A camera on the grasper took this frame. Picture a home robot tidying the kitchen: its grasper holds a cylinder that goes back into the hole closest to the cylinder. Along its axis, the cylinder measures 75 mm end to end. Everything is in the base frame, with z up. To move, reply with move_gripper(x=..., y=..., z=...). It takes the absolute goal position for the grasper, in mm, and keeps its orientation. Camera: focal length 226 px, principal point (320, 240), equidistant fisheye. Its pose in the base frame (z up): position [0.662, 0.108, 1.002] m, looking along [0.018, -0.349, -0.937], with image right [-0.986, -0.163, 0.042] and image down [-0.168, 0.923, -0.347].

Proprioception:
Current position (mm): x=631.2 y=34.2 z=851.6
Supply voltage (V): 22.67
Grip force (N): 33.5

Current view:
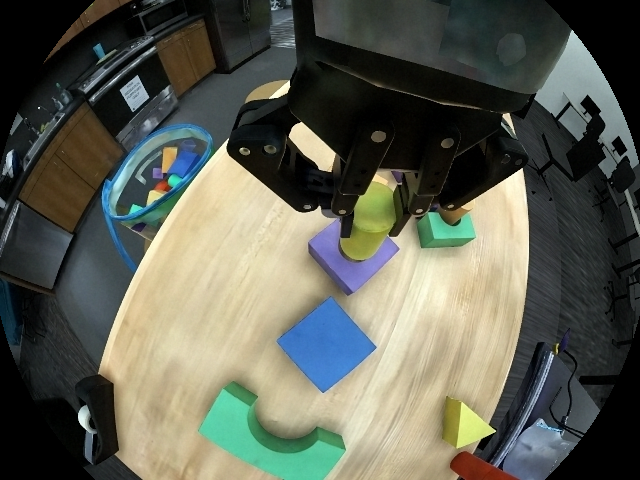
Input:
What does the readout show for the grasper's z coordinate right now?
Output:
851.6 mm

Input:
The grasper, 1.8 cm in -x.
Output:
move_gripper(x=613.2, y=34.2, z=851.6)
